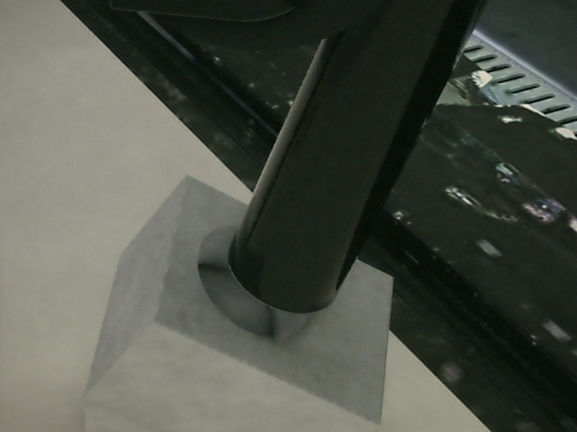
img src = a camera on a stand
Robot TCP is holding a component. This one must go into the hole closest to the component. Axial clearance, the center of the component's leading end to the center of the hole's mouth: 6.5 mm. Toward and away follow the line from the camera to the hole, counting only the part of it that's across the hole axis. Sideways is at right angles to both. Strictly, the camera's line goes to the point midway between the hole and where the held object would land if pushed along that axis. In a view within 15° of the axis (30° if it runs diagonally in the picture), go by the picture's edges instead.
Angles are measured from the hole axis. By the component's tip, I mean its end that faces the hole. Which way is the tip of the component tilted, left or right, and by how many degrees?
Right, 15.1 degrees

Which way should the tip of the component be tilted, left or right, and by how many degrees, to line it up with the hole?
Left, 15.1 degrees

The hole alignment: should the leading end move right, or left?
Left

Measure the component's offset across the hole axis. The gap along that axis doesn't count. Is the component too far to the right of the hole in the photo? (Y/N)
Y

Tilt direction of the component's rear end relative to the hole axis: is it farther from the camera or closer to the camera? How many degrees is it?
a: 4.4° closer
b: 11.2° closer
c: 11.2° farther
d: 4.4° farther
d

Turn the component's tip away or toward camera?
away
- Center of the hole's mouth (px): x=255, y=280
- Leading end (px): x=282, y=274
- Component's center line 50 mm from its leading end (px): x=343, y=146
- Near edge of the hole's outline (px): x=222, y=313
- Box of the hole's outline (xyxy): [197, 224, 311, 337]
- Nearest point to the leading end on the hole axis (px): x=266, y=268
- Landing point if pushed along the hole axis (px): x=271, y=285
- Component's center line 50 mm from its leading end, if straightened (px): x=374, y=181
